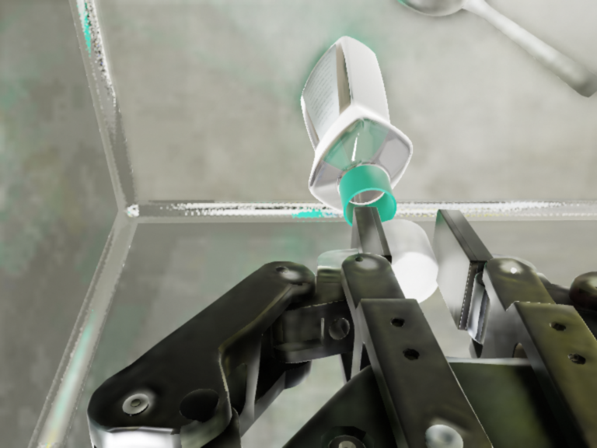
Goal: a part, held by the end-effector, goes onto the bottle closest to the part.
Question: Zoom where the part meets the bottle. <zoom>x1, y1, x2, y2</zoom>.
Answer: <zoom>300, 130, 470, 300</zoom>
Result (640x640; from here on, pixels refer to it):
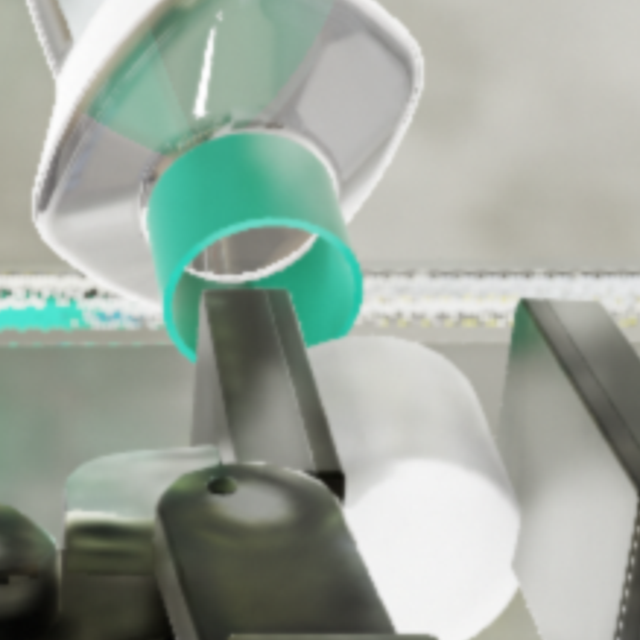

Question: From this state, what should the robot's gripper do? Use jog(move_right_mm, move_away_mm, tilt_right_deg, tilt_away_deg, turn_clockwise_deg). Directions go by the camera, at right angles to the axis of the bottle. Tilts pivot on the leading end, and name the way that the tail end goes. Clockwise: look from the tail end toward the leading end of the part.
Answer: jog(-4.8, -1.8, -1, 5, 0)
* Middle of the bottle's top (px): (263, 301)
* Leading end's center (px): (353, 441)
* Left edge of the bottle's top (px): (164, 327)
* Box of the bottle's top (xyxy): [163, 218, 363, 378]
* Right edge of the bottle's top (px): (363, 274)
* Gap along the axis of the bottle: 21.2 mm
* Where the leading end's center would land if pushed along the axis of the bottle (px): (314, 301)
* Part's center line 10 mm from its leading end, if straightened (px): (375, 516)
